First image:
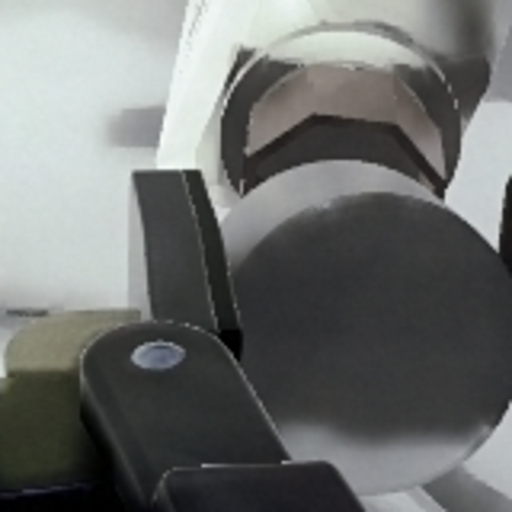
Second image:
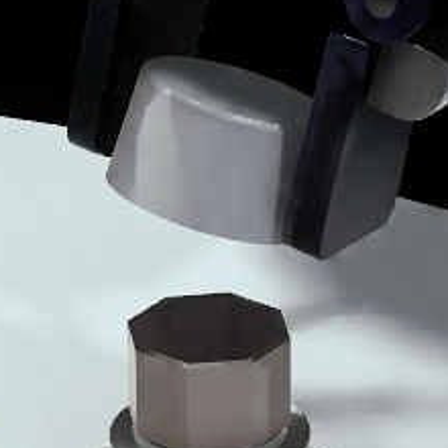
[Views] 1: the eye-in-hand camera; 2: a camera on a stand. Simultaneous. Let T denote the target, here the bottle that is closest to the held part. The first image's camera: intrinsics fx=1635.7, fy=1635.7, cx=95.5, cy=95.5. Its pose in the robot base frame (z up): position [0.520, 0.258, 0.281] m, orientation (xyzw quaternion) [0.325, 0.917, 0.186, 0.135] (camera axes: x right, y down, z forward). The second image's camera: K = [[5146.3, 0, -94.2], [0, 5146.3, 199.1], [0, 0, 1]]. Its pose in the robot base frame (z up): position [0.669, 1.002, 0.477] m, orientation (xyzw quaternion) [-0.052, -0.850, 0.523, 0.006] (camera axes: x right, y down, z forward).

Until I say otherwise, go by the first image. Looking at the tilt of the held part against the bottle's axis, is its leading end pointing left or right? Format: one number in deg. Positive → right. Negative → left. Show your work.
Leading end at [337, 301]
10 mm back along its center line: [356, 326]
If it were straight, that would be at [338, 356]
The difference has a component of 18.5 px right
At about 10.17 px/mm, that's 18.5 / 10.17 = 1.8 mm
Its back end leans asin(1.8 / 10) = 10° that way, so its leading end points left
Answer: -10
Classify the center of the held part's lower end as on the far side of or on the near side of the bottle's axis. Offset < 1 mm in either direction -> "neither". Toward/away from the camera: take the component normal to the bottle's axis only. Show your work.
The first image: leading end at [337, 301], bottle at [340, 208]
The second image: leading end at [204, 204], bottle at [207, 329]
Let g be the gap along the axis, d the offset away from the first image's camera, and s the offset to the right in the first image
s ≈ -0.4 mm
In the first image it looks 9.8 mm out along the axis: 0.49 g + 0.87 d = 9.8
In the second image it looks 18.3 mm out along the axis: 0.88 g - 0.42 d - 0.23 s = 18.3
Solving: g = 20.5 mm, d = -0.3 mm
Answer: neither
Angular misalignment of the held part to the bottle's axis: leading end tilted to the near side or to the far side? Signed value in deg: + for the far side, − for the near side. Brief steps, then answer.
Leading end at [337, 301]
10 mm back along its center line: [356, 326]
If it were straight, that would be at [338, 356]
The difference has a component of 26.2 px to the near side
At about 8.44 px/mm, that's 26.2 / 8.44 = 3.1 mm
Its back end leans asin(3.1 / 10) = 18° that way, so its leading end points to the far side
Answer: 18
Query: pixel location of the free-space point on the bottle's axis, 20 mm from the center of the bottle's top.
[341, 301]
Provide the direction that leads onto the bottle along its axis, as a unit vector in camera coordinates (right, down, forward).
[0.13, -0.43, 0.89]
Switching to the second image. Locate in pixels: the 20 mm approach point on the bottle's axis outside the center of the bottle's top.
[205, 209]
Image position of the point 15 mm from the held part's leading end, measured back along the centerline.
[233, 110]
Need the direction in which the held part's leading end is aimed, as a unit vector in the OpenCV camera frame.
[-0.27, 0.92, 0.27]
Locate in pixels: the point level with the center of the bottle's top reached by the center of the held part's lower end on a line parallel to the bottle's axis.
[206, 327]
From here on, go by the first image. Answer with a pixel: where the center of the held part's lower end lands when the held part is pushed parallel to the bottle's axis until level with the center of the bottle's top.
[336, 206]
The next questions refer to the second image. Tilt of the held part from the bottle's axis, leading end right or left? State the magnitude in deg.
left, 18°
